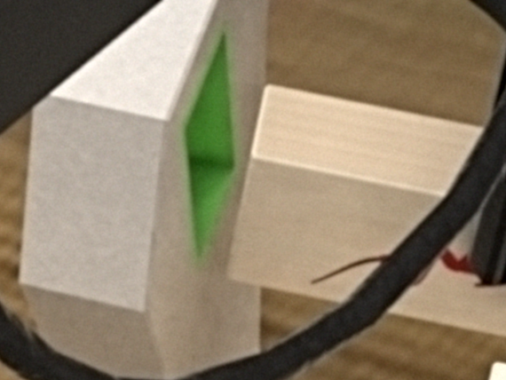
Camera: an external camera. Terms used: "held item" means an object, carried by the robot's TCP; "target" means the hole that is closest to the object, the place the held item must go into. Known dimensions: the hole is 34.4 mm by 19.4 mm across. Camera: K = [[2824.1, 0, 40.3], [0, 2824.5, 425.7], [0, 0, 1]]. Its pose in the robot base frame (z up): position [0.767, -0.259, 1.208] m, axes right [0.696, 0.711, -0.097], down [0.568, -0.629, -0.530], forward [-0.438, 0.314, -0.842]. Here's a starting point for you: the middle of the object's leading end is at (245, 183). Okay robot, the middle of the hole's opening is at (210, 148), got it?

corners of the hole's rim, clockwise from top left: (224, 29), (234, 166), (197, 262), (184, 129)
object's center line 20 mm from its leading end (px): (373, 209)
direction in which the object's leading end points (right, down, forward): [-0.98, -0.20, 0.05]
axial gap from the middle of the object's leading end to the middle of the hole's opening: 5.7 mm
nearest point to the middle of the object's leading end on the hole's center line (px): (246, 156)
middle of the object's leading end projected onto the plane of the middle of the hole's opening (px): (209, 175)

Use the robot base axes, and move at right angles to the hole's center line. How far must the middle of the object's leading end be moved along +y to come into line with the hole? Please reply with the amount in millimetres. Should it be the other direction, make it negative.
1.2

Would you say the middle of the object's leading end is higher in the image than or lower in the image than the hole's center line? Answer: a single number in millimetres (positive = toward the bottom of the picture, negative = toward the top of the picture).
4.0

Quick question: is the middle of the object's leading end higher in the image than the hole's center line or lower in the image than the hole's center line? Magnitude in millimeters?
4.0 mm lower

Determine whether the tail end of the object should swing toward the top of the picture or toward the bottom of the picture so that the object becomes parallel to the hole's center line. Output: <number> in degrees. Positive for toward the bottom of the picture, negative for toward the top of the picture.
1

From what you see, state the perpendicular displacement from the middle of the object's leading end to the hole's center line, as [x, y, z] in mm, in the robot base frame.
[-0.6, 1.2, 5.0]

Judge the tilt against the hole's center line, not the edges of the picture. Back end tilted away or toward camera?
away

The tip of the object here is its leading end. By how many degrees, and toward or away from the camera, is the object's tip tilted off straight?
12 degrees, toward the camera.

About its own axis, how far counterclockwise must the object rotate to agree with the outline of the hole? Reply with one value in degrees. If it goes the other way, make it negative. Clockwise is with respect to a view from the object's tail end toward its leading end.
7

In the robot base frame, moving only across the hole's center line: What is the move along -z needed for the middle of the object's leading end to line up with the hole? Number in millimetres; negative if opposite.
-5.0

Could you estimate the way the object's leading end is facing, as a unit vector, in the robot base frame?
[-0.82, -0.55, 0.16]

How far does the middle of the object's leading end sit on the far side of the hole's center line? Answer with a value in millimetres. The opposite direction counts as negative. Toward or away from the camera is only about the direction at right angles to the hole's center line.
3.2

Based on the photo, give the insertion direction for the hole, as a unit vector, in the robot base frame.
[-0.90, -0.44, 0.00]
